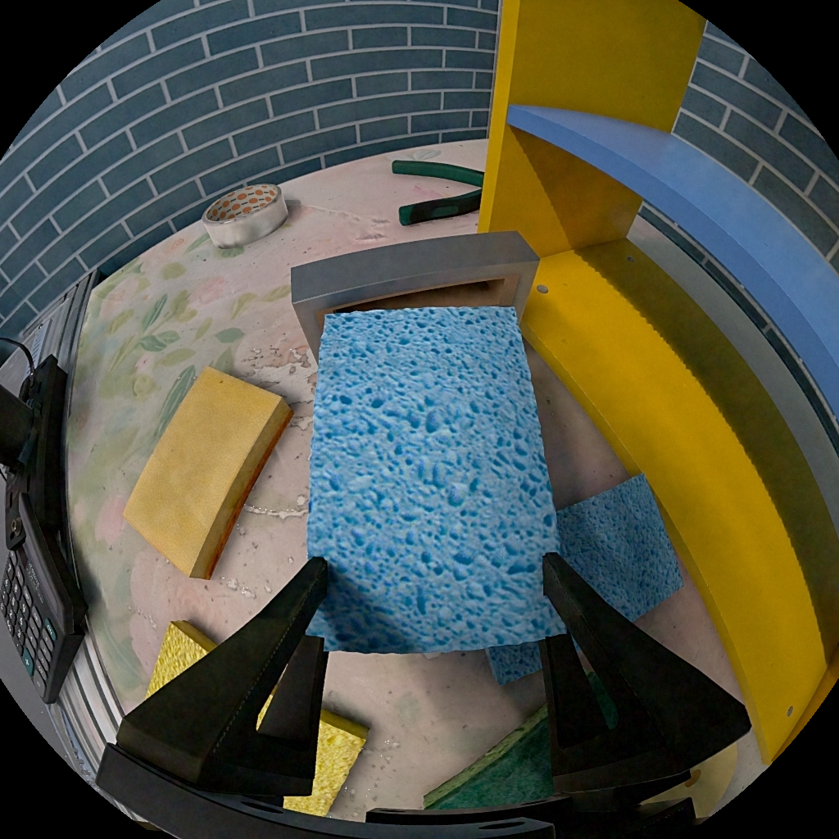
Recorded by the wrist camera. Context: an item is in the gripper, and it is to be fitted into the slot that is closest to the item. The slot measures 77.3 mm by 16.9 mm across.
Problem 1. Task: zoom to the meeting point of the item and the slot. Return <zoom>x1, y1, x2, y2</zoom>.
<zoom>90, 250, 590, 750</zoom>
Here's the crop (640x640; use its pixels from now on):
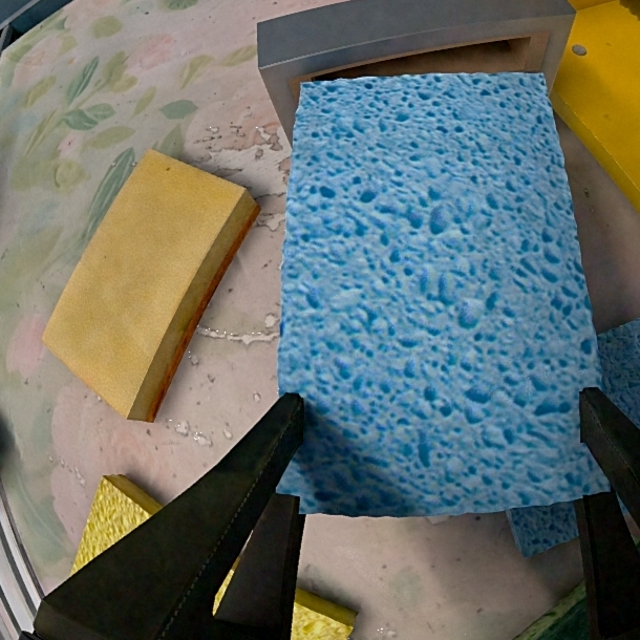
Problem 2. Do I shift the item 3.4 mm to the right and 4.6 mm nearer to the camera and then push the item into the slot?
Not yet. That move goes the wrong way. Tilt the item's tail end 13° to the right, pivoting on its leading end. Move the item 3.4 mm to the right and 4.6 mm further from the camera. Then push it straight in.
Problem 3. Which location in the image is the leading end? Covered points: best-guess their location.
(422, 89)
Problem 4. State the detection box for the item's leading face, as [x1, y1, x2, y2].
[299, 69, 543, 112]
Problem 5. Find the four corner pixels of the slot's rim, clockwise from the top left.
(310, 76), (531, 36), (523, 69), (320, 109)
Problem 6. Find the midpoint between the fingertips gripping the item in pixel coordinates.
(440, 406)
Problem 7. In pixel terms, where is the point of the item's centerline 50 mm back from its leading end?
(431, 234)
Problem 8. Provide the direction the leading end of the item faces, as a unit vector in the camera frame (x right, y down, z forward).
[-0.04, -0.91, 0.41]
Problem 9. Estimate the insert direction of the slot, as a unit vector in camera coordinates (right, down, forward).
[-0.27, -0.87, 0.42]
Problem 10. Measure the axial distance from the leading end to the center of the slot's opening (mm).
11.7 mm
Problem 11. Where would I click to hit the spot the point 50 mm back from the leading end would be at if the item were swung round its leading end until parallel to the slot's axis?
(473, 226)
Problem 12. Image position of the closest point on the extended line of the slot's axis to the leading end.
(435, 93)
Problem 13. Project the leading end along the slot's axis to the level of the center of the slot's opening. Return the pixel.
(413, 64)
